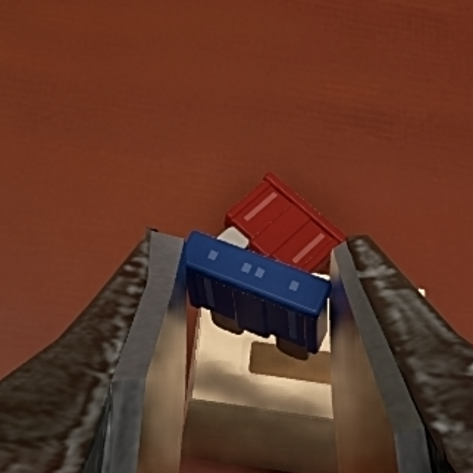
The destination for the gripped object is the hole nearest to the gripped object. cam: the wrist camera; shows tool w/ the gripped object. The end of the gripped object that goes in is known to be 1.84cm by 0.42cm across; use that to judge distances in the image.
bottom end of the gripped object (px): (260, 342)
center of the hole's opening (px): (314, 365)
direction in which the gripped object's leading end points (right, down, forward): [0.05, 0.65, 0.76]
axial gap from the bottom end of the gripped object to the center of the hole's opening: 15.8 mm
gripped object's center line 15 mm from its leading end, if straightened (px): (275, 289)
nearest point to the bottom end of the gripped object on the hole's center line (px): (332, 316)
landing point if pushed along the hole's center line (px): (247, 390)
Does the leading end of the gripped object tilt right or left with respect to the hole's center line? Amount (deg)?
right, 10 deg
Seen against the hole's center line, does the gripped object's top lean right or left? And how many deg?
left, 10 deg
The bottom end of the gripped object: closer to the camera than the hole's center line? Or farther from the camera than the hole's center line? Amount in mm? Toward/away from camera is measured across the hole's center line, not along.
closer, 7.3 mm
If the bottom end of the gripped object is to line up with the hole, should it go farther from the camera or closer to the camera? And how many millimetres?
farther, 7.3 mm
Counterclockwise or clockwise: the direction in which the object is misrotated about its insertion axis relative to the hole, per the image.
clockwise
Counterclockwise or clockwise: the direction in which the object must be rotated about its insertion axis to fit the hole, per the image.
counterclockwise
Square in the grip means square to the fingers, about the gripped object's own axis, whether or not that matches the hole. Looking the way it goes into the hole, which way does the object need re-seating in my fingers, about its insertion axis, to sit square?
Counterclockwise
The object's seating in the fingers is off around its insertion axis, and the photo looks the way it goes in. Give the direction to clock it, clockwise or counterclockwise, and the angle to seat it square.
counterclockwise, 25°
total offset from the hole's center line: 11.0 mm
